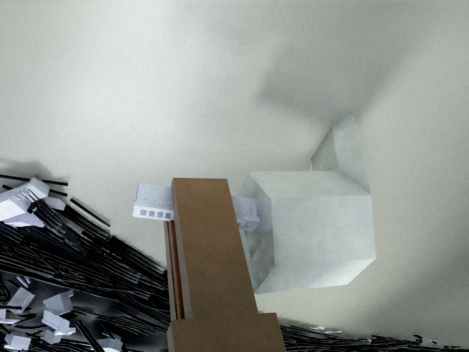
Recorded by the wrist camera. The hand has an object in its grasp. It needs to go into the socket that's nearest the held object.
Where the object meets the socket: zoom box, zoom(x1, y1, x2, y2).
zoom(120, 130, 290, 300)
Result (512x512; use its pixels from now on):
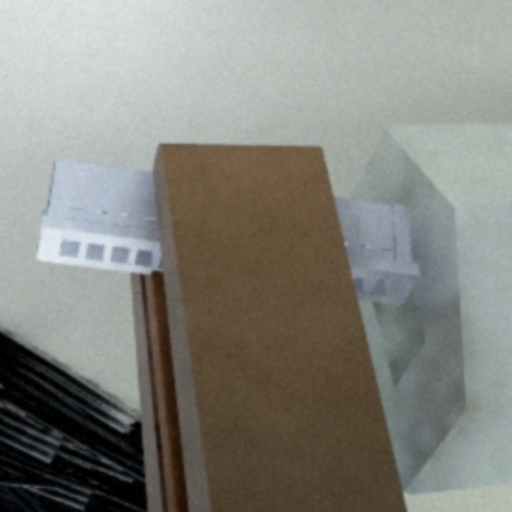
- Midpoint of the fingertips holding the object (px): (222,213)
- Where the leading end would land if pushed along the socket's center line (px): (414,253)
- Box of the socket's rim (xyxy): [365, 226, 426, 388]
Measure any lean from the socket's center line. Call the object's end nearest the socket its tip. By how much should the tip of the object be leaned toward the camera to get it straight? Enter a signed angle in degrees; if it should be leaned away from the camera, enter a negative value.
-7.3°
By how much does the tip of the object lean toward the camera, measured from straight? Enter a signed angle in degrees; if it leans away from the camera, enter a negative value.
7.3°
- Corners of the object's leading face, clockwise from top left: (415,202), (420,275), (404,306), (399,233)
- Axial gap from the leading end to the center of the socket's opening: 0.0 cm
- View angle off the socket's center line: 67.8°
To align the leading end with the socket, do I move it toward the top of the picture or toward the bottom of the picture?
Down
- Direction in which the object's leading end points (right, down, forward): [0.97, 0.14, 0.21]
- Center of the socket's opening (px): (394,307)
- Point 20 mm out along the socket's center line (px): (175,320)
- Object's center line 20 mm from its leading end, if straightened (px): (182,264)
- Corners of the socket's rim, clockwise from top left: (393,226), (426,341), (394,388), (365,277)
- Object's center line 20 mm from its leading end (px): (179,223)
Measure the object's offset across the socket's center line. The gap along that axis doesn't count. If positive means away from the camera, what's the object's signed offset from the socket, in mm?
-5 mm
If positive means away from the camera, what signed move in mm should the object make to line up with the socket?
+5 mm
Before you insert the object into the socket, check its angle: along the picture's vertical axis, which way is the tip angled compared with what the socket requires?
Down
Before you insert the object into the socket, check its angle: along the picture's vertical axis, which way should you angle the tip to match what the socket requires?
Up
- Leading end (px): (409,254)
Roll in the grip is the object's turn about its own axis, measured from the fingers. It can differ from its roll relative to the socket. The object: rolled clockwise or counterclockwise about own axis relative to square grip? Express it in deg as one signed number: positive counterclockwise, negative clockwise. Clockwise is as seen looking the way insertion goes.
1.1
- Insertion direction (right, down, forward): [0.94, -0.01, 0.35]
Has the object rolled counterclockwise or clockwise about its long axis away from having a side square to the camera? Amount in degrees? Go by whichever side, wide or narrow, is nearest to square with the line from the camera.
35.9° counterclockwise
